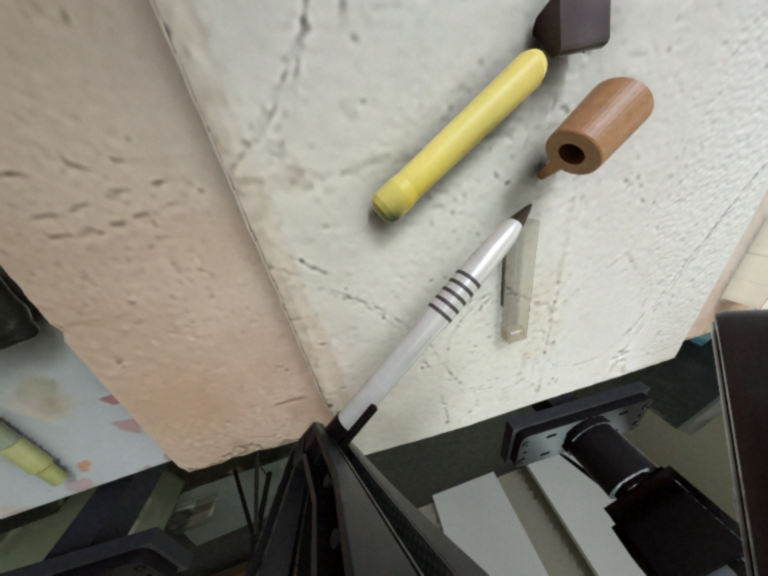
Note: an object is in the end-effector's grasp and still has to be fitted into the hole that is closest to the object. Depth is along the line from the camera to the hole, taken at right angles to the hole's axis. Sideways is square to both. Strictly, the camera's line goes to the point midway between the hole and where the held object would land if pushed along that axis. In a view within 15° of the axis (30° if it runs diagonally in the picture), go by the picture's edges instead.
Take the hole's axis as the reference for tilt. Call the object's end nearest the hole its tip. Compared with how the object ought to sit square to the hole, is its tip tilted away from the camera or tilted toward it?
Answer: Away from the camera

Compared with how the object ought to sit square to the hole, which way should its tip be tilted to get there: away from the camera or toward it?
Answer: Toward it

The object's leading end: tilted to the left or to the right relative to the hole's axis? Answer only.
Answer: Left

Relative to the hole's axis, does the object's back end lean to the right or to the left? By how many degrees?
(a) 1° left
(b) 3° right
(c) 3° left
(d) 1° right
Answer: b

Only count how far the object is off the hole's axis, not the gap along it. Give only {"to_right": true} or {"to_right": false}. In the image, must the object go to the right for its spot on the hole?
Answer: {"to_right": false}

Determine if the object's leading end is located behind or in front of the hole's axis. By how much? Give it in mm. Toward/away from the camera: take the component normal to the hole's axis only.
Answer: 3.3 mm in front

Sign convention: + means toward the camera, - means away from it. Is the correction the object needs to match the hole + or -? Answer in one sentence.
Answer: The correction is -.

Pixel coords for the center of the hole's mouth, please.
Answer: [571, 154]

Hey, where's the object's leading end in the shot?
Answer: [531, 204]

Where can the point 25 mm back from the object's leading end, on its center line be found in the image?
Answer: [488, 255]

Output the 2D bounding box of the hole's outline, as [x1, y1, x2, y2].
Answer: [558, 143, 584, 164]

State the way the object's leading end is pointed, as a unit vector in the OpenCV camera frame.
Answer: [0.65, -0.76, 0.00]

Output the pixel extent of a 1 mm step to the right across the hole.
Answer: 2.8

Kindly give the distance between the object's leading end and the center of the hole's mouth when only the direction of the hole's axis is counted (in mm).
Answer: 22.5

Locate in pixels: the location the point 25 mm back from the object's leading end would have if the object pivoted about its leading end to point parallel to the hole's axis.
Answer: [482, 255]

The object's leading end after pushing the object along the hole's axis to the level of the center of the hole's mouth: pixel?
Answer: [580, 152]
